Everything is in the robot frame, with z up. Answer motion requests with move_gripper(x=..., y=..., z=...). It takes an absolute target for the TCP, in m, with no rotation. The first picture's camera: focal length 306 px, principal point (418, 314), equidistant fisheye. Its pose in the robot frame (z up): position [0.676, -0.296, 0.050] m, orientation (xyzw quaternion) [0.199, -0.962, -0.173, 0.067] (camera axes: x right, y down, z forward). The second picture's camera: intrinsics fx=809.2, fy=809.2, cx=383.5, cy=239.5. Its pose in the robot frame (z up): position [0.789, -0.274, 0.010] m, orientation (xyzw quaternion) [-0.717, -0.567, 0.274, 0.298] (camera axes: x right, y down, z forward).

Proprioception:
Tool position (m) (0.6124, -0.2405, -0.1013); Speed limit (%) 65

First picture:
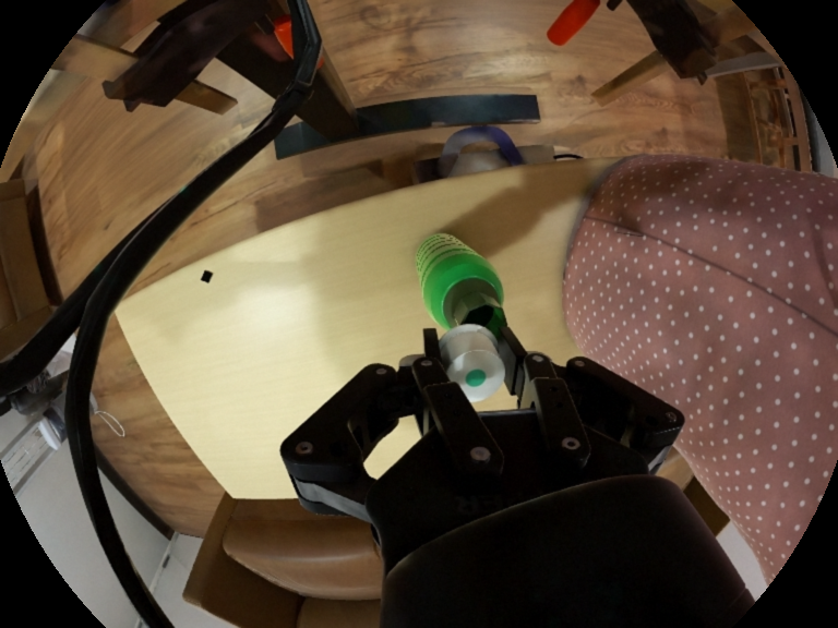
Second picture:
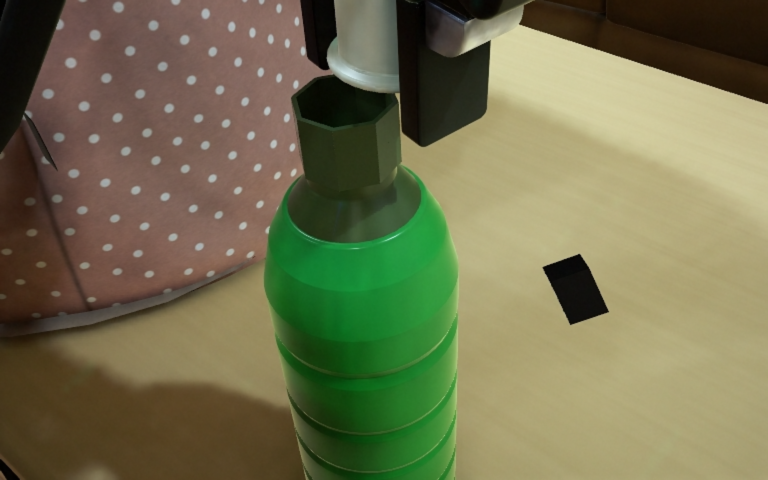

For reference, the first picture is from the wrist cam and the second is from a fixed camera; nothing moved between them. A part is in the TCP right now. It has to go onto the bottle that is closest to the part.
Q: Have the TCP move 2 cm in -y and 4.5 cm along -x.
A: move_gripper(x=0.5674, y=-0.2605, z=-0.1013)
